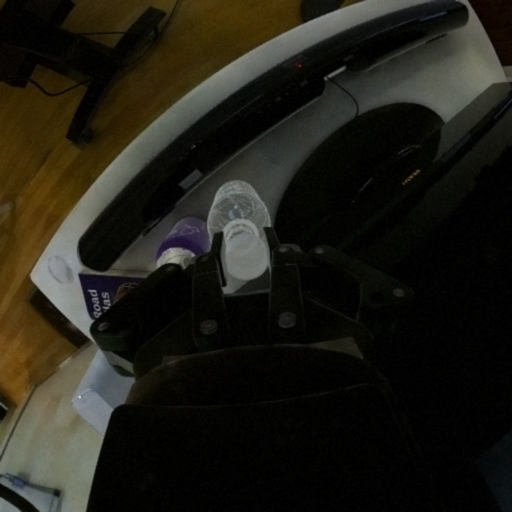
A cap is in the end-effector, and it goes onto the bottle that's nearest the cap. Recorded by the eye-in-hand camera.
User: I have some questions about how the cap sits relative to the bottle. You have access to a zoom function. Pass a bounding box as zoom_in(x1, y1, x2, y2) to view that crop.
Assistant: zoom_in(190, 210, 290, 310)
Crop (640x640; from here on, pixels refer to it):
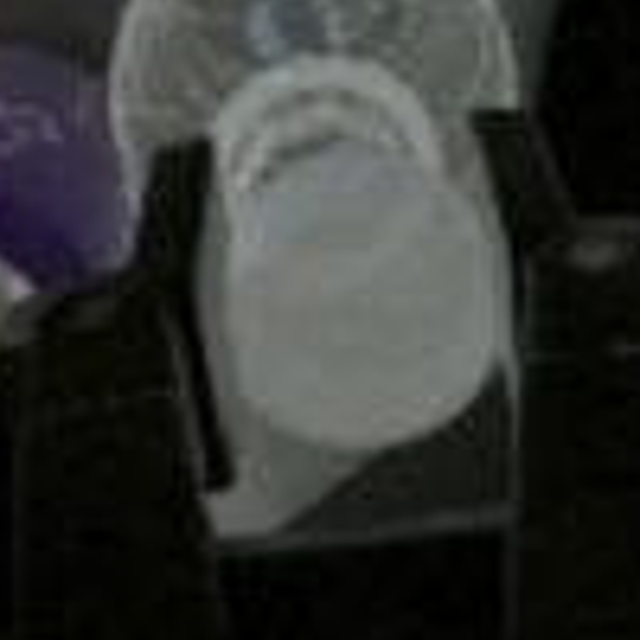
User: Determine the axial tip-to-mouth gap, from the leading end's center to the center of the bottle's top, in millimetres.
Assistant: 30.4 mm
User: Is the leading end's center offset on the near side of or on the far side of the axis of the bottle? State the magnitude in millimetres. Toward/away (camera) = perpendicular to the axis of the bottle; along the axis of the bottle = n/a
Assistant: Near side, 3.4 mm
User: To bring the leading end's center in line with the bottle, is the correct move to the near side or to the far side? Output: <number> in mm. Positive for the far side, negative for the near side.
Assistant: 3.4
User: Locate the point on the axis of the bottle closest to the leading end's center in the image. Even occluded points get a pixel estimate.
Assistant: (339, 304)
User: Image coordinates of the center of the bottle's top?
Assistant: (327, 207)
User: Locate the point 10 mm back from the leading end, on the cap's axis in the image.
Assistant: (361, 316)
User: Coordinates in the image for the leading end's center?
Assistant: (359, 272)
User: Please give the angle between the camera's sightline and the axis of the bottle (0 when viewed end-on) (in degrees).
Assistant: 20°
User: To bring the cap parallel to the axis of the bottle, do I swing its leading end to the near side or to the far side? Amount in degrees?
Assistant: Far side, 4°
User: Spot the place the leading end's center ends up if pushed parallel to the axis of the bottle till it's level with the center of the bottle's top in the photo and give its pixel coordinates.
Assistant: (344, 180)
